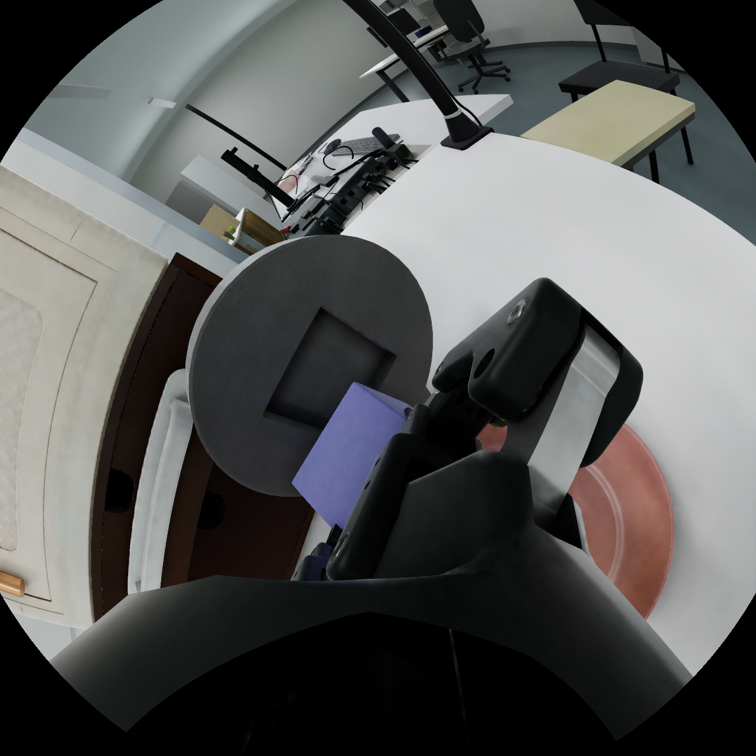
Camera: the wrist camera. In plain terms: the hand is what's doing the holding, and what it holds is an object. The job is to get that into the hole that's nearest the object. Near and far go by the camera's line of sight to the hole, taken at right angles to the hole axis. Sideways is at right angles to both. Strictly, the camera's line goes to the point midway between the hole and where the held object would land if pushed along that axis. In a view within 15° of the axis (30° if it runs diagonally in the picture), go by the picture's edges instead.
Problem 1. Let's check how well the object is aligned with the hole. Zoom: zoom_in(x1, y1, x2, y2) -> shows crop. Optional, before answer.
zoom_in(160, 220, 470, 530)
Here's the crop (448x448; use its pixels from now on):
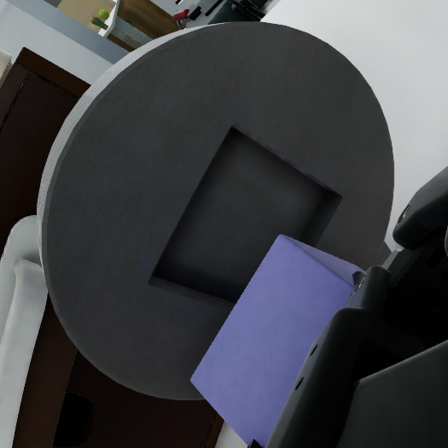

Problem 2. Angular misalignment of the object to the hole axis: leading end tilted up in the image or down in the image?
Up

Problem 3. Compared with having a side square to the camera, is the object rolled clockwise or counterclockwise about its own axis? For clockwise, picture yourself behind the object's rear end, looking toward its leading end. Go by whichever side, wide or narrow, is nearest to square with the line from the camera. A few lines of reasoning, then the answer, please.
Across its leading end, its midline runs from [241, 377] to [323, 251]
Square to the camera, that would run from [229, 375] to [332, 258]
So it's rolled about 18° counterclockwise
So: Counterclockwise

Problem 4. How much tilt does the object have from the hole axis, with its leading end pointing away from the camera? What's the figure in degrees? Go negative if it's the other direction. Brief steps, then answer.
Leading end at [281, 317]
10 mm back along its center line: [299, 333]
If it were straight, that would be at [296, 330]
The difference has a component of 4.2 px away from the camera
At about 1.76 px/mm, that's 4.2 / 1.76 = 2.4 mm
Its rear end leans asin(2.4 / 10) = 14° that way, so its leading end points toward the camera
So: -14

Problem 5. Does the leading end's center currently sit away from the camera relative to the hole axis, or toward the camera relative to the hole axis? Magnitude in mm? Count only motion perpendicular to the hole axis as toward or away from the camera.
21.6 mm away
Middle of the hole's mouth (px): [254, 235]
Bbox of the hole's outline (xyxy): [146, 122, 343, 322]
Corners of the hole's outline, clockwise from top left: [233, 122], [343, 196], [273, 322], [146, 284]
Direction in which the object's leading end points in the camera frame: [-0.70, -0.48, 0.52]
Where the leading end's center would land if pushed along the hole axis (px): [259, 298]
